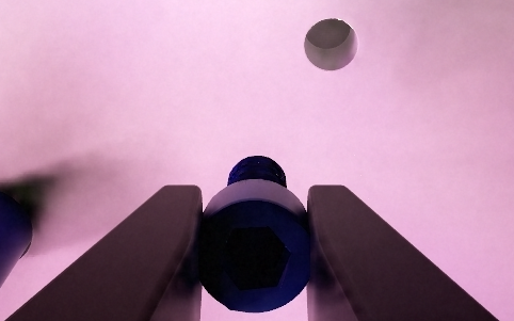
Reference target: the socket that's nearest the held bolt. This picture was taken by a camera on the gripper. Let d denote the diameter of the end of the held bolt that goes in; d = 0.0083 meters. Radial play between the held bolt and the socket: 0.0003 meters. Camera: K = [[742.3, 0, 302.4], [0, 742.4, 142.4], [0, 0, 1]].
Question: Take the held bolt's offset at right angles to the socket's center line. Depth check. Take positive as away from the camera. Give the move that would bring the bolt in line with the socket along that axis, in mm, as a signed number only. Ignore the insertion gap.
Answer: -12.1
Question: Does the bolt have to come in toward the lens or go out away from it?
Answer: in
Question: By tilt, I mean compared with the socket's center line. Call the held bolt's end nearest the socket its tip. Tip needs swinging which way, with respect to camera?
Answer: Toward the camera.
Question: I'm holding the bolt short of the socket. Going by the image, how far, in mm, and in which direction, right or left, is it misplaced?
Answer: 12.4 mm, left
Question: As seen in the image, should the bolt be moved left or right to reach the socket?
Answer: Right
